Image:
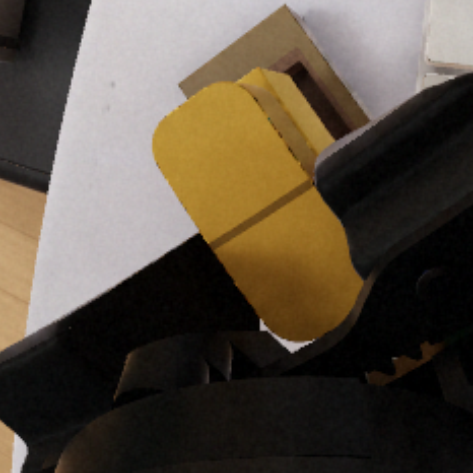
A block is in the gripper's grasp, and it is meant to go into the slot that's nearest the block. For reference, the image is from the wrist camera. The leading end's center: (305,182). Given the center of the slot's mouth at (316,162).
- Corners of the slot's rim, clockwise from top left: (227,112), (299,59), (410,210), (333,262)
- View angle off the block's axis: 12°
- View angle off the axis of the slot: 11°
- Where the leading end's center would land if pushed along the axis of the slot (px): (315,174)
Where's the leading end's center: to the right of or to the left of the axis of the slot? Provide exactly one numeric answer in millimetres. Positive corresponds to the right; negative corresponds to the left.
-0.4
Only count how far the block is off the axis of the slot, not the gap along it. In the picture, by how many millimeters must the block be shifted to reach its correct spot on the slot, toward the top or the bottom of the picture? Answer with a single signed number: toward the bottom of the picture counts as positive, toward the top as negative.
-4.2 mm
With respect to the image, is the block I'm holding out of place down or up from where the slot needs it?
down
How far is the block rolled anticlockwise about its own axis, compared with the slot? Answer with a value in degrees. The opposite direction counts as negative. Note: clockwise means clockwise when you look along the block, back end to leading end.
-1
